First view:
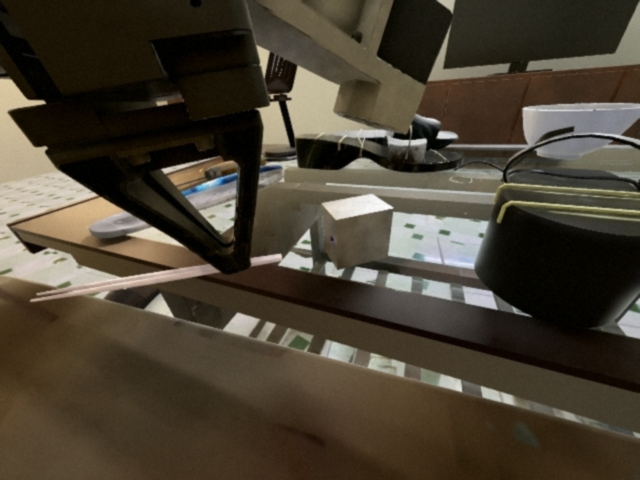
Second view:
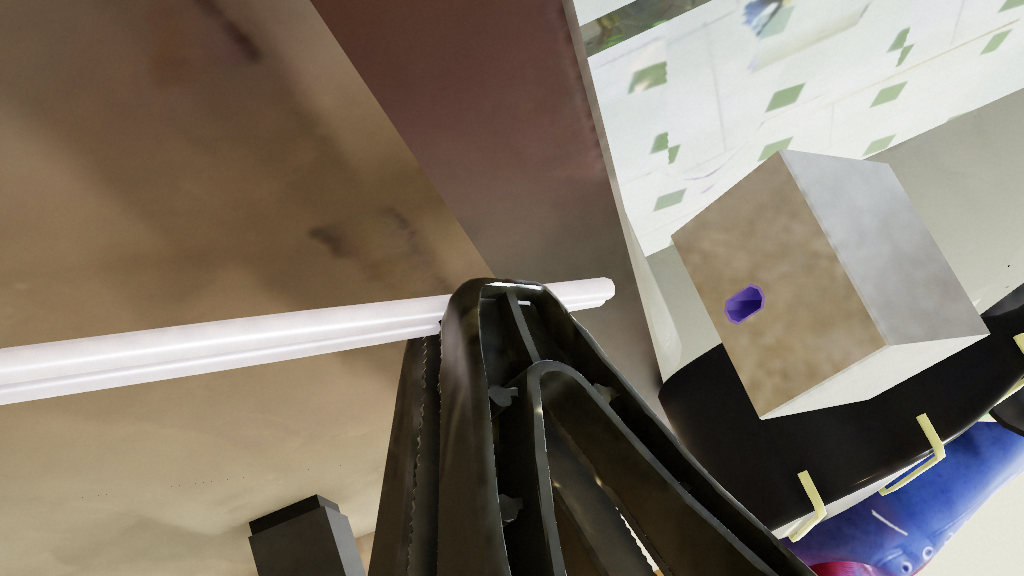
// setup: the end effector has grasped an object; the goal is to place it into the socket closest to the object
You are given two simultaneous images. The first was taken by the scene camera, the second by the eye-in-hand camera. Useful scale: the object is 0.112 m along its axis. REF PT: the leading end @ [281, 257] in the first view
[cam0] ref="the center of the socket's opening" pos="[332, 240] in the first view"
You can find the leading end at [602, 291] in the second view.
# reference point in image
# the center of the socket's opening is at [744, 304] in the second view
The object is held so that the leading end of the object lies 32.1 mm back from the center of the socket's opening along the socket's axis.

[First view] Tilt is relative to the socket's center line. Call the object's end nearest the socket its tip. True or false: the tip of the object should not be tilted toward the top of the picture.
False

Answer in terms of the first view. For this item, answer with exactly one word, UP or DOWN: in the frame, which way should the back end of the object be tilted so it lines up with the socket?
DOWN

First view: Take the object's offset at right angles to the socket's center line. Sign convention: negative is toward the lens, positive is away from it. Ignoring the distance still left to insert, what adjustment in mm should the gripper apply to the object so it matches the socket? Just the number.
-1.5

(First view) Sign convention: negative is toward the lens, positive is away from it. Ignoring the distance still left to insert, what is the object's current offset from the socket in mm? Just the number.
1.5

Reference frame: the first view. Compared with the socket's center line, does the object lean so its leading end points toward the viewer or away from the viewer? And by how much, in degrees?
away, 3 degrees

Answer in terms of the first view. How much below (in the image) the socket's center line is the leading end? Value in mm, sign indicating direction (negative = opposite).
+3.0

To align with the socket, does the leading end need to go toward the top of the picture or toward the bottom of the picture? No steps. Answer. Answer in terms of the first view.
up
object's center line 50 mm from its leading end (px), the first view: [187, 272]
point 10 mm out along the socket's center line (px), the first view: [317, 244]
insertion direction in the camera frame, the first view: [0.95, -0.21, 0.24]
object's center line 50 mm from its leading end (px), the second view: [304, 333]
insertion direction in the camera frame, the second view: [0.73, -0.02, 0.68]
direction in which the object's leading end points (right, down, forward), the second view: [0.70, -0.09, 0.71]
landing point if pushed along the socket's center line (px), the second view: [733, 287]
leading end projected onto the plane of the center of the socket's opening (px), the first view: [332, 245]

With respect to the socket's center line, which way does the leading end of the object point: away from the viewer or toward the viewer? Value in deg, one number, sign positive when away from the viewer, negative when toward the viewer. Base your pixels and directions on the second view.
+2
